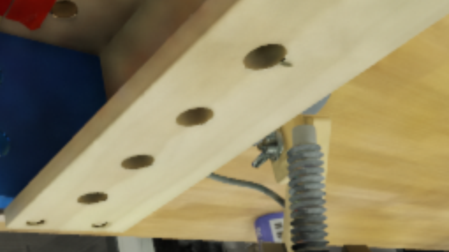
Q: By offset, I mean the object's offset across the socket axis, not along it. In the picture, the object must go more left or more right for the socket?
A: More left
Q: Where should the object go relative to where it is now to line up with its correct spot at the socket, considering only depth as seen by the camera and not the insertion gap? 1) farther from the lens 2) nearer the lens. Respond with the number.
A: 1
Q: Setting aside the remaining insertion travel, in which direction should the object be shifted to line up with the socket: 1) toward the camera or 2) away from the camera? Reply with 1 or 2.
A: 2
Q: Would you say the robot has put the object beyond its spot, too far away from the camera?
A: No
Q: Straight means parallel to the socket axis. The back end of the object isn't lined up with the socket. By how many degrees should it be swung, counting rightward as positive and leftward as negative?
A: +11.6°
